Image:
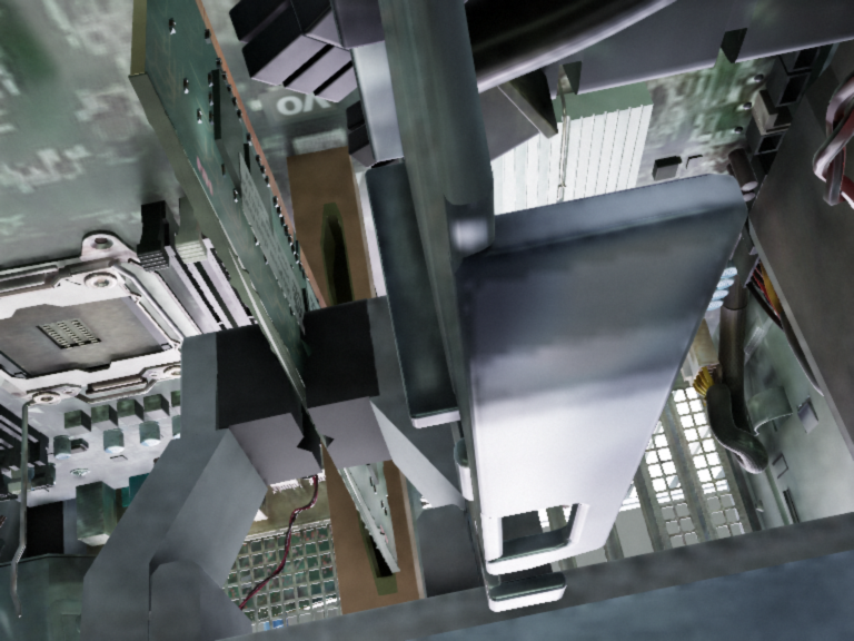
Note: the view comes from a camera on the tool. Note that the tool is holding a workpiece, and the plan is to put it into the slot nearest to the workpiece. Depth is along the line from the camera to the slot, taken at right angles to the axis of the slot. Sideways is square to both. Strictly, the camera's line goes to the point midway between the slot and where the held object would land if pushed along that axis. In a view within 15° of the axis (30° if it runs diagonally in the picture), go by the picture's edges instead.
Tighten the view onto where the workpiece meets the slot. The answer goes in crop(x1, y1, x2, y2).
crop(180, 130, 680, 630)
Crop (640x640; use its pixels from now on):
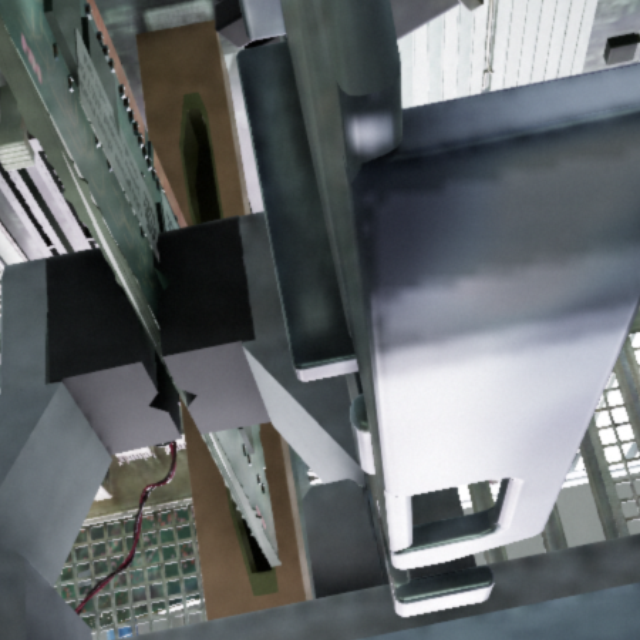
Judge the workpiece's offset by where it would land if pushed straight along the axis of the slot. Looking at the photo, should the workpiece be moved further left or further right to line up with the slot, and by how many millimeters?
Further left, 2.9 mm
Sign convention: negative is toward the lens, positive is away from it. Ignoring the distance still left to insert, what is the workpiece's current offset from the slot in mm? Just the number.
-3.2
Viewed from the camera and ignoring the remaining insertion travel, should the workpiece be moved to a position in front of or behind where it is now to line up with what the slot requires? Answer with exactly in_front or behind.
behind
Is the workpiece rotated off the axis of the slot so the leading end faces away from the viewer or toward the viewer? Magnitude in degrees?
8° toward
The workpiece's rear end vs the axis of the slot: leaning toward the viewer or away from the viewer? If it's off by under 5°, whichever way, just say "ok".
away
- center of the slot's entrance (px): (242, 474)
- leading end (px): (263, 475)
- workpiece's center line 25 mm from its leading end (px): (234, 413)
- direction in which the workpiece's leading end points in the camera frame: [0.13, 0.53, 0.84]
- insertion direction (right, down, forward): [0.08, 0.43, 0.90]
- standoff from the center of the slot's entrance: 4.5 mm
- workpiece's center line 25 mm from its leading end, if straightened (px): (243, 432)
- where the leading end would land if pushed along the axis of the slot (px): (266, 482)
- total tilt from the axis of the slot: 8°
